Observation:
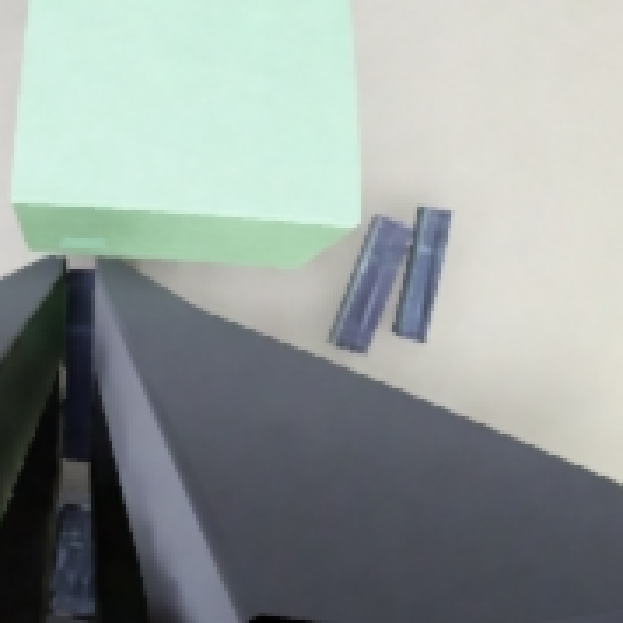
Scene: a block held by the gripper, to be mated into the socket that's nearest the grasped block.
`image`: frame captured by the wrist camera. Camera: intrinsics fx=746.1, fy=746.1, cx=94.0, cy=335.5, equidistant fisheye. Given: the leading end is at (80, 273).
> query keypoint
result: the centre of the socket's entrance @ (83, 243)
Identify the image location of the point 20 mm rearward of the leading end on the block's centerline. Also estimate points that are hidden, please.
(87, 434)
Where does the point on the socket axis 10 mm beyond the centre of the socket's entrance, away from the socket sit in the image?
(78, 324)
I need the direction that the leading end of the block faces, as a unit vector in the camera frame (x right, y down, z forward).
[-0.04, -0.99, 0.12]
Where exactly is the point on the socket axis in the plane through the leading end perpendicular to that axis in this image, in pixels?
(81, 269)
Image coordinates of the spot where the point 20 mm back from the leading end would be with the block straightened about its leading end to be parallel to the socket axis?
(70, 434)
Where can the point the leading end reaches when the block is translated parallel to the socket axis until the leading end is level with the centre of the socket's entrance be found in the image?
(82, 248)
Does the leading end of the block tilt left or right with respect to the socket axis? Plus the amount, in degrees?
Left, 6°
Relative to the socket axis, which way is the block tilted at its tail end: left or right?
Right
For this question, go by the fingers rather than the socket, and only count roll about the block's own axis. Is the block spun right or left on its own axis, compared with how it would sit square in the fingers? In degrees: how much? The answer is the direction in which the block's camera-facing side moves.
Unclear from this view: probably between 17° left and 22° right. I'd look again from closer, or from another side.
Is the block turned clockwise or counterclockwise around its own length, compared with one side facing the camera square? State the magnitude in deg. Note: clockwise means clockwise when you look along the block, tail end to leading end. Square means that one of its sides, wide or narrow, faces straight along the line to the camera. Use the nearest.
Hard to tell from this view: probably between 22° clockwise and 18° counterclockwise. I'd look again from closer, or from another side.
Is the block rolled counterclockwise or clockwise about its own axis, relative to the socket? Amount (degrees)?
Hard to tell from this view: somewhere between 31° clockwise and 8° counterclockwise. I'd look again from closer, or from another side.
